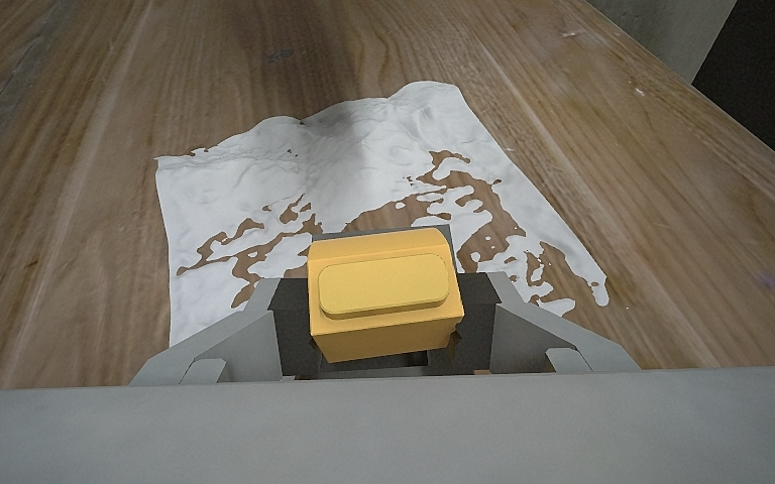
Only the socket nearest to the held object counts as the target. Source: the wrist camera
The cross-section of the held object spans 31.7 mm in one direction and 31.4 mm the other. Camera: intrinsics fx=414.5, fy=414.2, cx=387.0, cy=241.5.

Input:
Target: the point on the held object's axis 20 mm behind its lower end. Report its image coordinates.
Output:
(379, 271)
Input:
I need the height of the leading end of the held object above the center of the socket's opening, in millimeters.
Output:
20.3
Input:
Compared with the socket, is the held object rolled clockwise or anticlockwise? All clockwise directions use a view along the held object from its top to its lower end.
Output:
anticlockwise
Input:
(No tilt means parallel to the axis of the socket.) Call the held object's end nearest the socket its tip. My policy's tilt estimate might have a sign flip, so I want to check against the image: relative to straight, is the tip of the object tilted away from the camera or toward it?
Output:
The tip is tilted away from the camera.
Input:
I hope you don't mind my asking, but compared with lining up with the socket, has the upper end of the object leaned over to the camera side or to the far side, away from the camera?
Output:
Camera side
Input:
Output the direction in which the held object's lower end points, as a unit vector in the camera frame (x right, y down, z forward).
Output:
[0.00, 0.46, 0.89]
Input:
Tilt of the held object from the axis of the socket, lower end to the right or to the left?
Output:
left
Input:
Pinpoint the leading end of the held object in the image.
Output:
(380, 299)
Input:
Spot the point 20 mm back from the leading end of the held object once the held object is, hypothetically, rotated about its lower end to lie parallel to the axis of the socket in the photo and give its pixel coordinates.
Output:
(373, 257)
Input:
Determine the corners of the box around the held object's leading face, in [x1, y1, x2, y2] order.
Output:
[320, 243, 446, 363]
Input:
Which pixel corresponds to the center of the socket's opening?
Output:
(375, 320)
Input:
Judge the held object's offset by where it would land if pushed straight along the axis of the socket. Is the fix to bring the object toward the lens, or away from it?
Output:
Away from the lens, 4.8 mm.
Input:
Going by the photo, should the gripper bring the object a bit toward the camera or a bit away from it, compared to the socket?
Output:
A bit away from the camera, 4.8 mm.
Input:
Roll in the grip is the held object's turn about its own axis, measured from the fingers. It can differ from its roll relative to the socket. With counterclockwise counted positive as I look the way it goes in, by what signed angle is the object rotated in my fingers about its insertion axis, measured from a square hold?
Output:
6°
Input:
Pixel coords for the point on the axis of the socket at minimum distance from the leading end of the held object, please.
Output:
(368, 287)
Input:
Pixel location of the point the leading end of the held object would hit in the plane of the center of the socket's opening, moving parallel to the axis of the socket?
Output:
(385, 331)
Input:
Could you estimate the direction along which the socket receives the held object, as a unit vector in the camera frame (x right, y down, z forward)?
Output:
[0.07, 0.62, 0.78]
